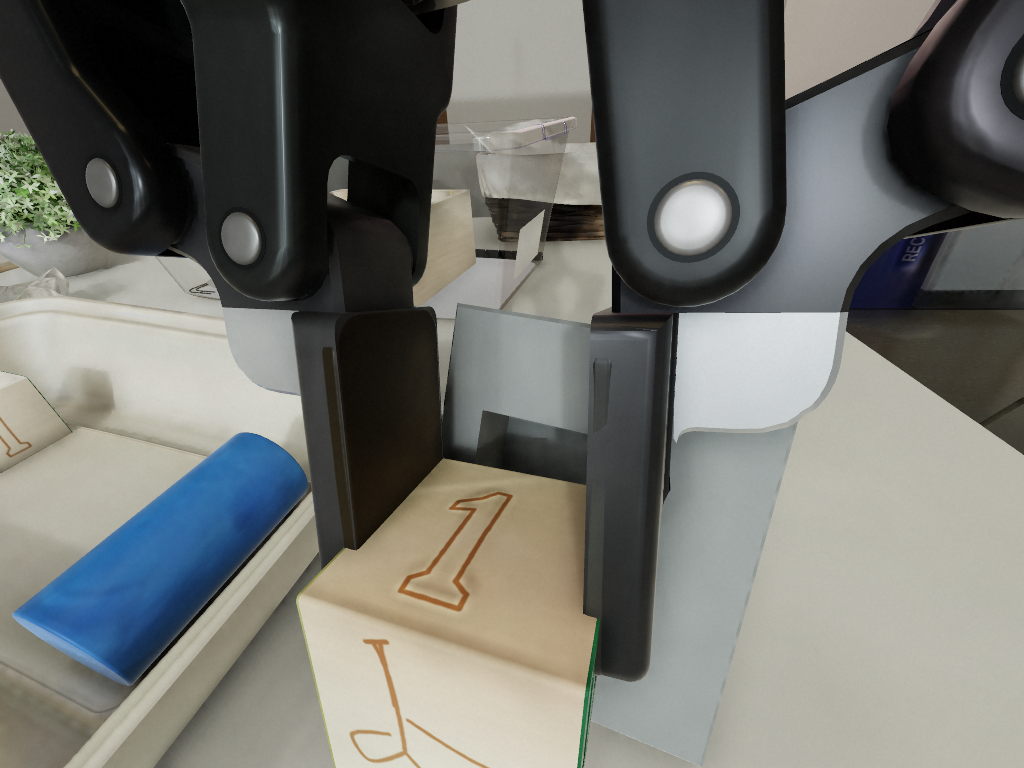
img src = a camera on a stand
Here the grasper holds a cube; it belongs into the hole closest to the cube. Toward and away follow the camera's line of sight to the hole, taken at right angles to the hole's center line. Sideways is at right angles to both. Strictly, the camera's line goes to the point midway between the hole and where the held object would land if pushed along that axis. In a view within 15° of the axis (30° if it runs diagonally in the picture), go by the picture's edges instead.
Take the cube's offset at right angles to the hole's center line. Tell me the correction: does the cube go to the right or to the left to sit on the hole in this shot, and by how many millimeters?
To the right, 2.0 millimeters
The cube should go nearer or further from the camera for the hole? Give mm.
Nearer, 5.7 mm.
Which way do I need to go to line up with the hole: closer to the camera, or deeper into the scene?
Closer to the camera.
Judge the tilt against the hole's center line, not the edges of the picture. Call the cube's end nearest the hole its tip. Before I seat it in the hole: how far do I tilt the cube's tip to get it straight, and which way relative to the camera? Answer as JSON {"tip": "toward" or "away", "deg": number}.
{"tip": "away", "deg": 12}
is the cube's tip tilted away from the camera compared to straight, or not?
no
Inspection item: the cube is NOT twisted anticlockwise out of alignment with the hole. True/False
False
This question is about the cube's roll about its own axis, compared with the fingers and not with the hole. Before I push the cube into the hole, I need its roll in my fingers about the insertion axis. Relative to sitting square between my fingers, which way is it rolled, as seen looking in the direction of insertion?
Clockwise
